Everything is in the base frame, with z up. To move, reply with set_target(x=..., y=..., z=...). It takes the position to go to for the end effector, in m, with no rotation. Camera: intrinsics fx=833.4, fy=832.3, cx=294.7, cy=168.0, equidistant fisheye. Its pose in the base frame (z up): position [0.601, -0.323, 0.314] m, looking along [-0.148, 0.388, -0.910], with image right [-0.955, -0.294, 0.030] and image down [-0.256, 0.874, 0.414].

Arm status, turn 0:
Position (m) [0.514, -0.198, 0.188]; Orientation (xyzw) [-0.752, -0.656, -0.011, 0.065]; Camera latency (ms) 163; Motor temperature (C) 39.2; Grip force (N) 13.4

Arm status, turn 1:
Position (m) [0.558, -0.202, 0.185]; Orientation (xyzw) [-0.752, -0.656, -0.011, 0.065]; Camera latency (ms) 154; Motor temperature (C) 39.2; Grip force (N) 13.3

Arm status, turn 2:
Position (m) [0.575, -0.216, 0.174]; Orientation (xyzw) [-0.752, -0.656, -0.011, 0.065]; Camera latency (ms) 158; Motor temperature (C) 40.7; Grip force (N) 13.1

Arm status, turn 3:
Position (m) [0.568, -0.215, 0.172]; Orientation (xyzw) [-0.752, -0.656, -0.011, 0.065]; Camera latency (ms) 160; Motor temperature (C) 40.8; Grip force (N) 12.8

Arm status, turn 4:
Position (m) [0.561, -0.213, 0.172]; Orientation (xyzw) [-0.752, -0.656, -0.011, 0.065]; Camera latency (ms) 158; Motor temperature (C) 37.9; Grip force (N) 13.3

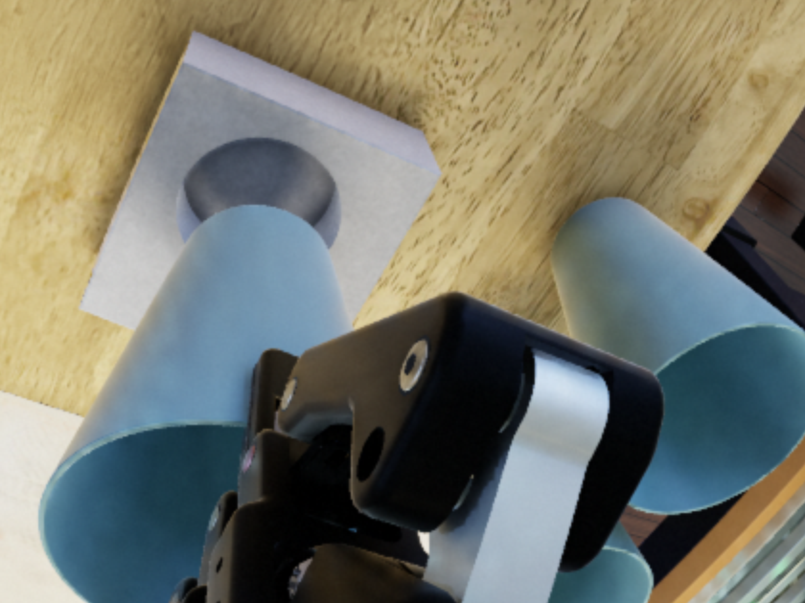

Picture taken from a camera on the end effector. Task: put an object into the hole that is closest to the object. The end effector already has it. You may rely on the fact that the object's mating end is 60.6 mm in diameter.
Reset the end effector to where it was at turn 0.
set_target(x=0.514, y=-0.198, z=0.188)
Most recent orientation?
[-0.752, -0.656, -0.011, 0.065]
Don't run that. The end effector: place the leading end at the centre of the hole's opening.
set_target(x=0.563, y=-0.223, z=0.150)
